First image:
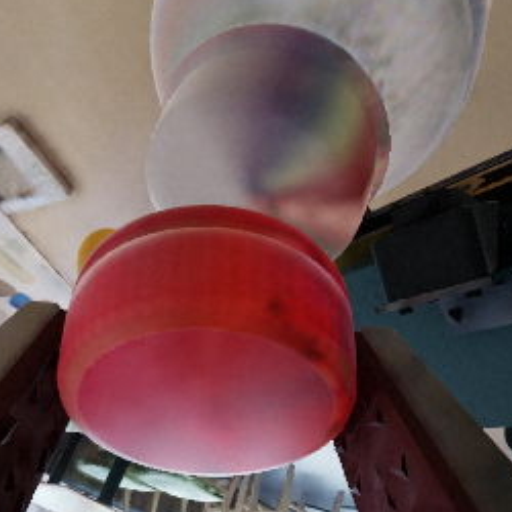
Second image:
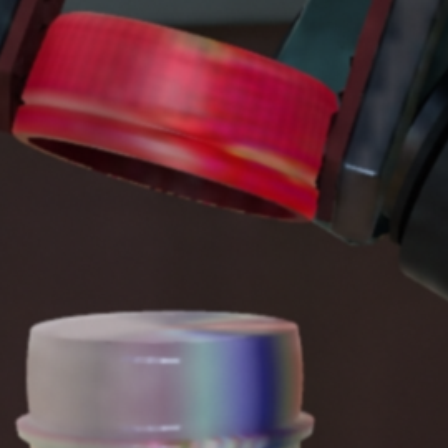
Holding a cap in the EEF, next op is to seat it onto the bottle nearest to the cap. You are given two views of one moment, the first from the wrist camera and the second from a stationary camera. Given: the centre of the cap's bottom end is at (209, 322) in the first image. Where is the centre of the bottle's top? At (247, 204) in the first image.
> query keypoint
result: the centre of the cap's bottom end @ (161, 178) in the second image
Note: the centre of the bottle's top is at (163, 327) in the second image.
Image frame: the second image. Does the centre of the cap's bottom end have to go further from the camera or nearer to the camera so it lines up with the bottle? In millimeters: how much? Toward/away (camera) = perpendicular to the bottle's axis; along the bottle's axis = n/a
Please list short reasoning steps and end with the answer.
The second image: leading end at (161, 178), bottle at (163, 327)
The first image: leading end at (209, 322), bottle at (247, 204)
Let g be the gap along the axis, d the offset away from the second image's camera, and s the offset to the right in the second image
s ≈ -0.1 mm
In the second image it looks 19.5 mm out along the axis: 0.99 g + 0.13 d = 19.5
In the first image it looks 17.8 mm out along the axis: 0.71 g - 0.67 d - 0.22 s = 17.8
Solving: g = 20.3 mm, d = -5.0 mm
Answer: 5.0 mm further
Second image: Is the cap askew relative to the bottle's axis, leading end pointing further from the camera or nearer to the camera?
Nearer
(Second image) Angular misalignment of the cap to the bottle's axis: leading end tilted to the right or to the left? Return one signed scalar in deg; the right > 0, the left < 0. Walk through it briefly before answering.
Leading end at (161, 178)
10 mm back along its center line: (182, 105)
If it were straight, that would be at (160, 102)
The difference has a component of 22.0 px to the right
At about 7.64 px/mm, that's 22.0 / 7.64 = 2.9 mm
Its tail end leans asin(2.9 / 10) = 17° that way, so its leading end points to the left
Answer: -17
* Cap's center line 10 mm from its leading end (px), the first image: (206, 373)
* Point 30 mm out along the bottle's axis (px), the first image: (184, 358)
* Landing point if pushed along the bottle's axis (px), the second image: (163, 332)
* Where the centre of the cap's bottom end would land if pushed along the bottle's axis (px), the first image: (247, 227)
